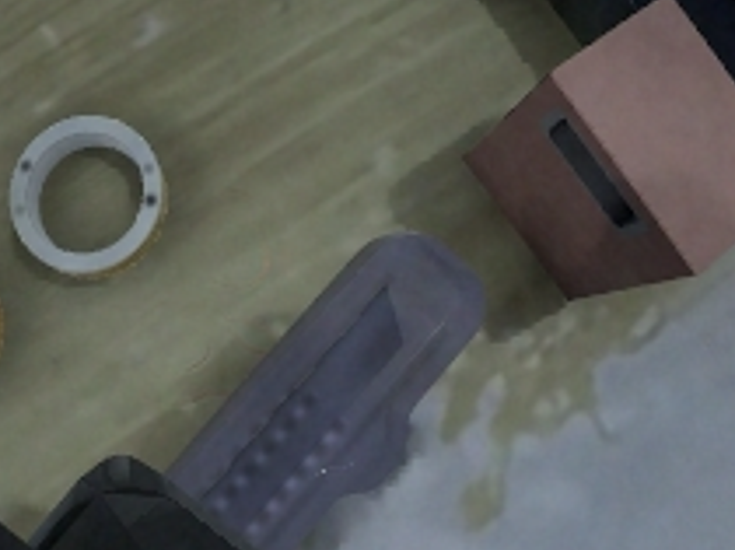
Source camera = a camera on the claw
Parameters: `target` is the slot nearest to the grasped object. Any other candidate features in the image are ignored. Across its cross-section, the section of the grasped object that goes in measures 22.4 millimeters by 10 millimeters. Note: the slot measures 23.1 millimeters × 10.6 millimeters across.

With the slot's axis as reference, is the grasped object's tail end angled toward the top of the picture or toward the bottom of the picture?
down
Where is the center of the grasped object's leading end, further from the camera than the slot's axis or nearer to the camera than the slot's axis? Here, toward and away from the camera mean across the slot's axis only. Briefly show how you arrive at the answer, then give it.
Leading end at (449, 256), slot at (591, 174)
Gap along the axis ≈ 32.5 mm
Pushed straight in, it lands at (591, 148)
Its miss has a component of 15.7 px nearer to the camera
Scale that way ≈ 2.29 px/mm
Offset = 15.7 / 2.29 = 6.9 mm
Answer: nearer
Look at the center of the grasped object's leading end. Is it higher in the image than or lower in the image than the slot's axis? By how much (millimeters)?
higher, 3.9 mm
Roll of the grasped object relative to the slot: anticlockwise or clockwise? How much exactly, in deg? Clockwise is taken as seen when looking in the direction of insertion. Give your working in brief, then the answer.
Across its leading end, its midline runs from (420, 226) to (477, 285)
Matched to the slot, that would run from (416, 227) to (481, 285)
So it's rolled about 15° clockwise
Answer: clockwise, 15°
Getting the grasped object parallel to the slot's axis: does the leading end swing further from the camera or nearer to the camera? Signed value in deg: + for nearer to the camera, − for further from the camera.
0
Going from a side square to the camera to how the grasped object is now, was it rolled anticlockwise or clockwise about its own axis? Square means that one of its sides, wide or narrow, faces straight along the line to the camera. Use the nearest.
clockwise
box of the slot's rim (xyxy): [545, 117, 640, 229]
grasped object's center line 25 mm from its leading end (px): (350, 370)
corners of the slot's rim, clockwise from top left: (545, 131), (564, 117), (640, 220), (617, 229)
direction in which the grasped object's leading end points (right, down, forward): [0.62, -0.74, 0.25]
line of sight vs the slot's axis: 66°
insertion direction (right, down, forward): [0.76, -0.60, 0.25]
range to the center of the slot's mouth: 16.8 cm
